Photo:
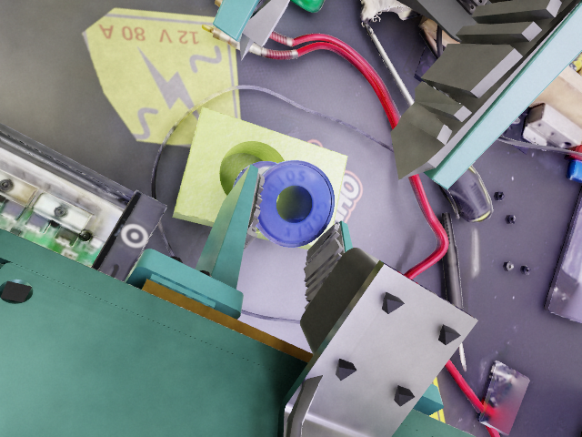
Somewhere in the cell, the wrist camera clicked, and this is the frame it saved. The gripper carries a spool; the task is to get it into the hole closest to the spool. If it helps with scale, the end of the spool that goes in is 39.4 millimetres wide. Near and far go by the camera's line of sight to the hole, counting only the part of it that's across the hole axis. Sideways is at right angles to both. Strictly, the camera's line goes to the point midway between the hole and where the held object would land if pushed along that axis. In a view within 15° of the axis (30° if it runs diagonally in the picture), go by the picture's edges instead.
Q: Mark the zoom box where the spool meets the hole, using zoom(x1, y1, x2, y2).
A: zoom(150, 80, 350, 280)
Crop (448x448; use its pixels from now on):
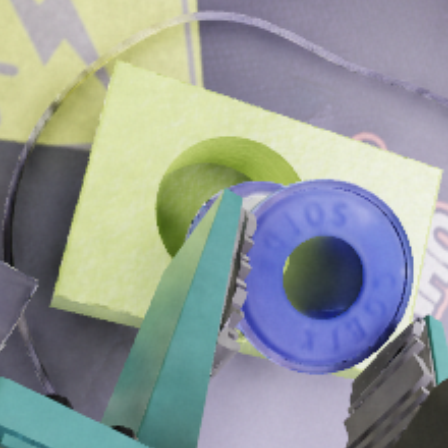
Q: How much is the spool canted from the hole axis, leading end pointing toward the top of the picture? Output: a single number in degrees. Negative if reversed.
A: 10
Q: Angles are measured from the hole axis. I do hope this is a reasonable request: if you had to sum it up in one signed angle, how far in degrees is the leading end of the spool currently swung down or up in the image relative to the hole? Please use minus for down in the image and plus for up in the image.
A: +10°
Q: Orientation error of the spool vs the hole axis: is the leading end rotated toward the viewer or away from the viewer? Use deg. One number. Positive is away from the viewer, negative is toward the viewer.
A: 7
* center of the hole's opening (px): (235, 213)
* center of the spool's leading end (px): (258, 256)
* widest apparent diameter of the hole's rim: 159 px
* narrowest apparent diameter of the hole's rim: 150 px
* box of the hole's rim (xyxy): [155, 136, 310, 291]
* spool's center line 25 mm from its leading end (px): (285, 266)
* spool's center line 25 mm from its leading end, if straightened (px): (286, 243)
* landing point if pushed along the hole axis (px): (250, 260)
